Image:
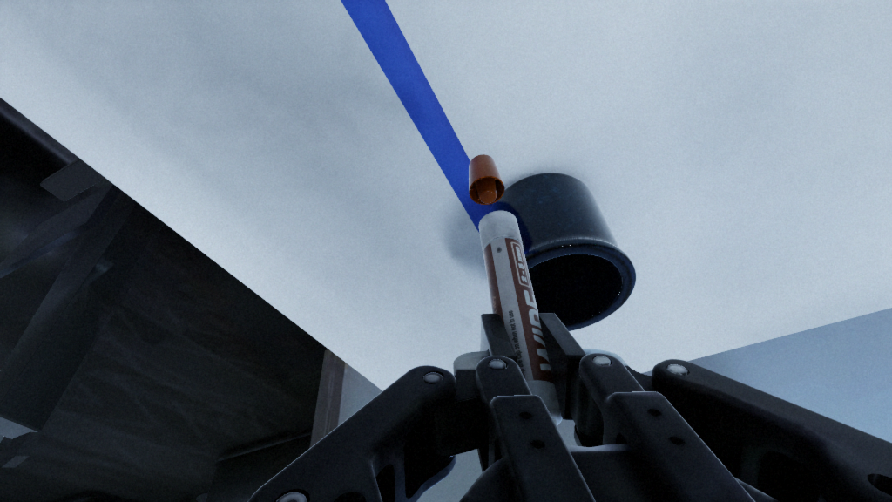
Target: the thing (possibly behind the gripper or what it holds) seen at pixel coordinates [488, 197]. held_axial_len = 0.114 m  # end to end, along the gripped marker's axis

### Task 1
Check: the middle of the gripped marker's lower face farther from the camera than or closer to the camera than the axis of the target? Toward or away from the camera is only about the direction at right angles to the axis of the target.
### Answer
closer
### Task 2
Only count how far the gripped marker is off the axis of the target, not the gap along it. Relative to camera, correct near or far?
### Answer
Far
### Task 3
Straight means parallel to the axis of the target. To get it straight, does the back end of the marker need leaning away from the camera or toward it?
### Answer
Toward the camera
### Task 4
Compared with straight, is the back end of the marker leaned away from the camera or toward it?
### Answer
Away from the camera
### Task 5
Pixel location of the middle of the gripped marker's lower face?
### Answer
[497, 224]
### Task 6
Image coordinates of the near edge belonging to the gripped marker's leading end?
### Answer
[495, 210]
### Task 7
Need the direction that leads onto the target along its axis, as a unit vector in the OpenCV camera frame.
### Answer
[-0.05, -0.71, 0.70]
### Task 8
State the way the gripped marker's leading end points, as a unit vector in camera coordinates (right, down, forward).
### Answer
[-0.06, -0.74, 0.67]
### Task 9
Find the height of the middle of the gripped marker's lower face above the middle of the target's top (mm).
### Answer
25
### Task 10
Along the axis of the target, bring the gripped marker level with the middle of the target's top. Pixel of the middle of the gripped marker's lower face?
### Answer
[491, 190]
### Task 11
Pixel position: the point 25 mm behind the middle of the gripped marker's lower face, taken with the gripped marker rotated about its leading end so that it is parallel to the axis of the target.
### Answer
[505, 263]
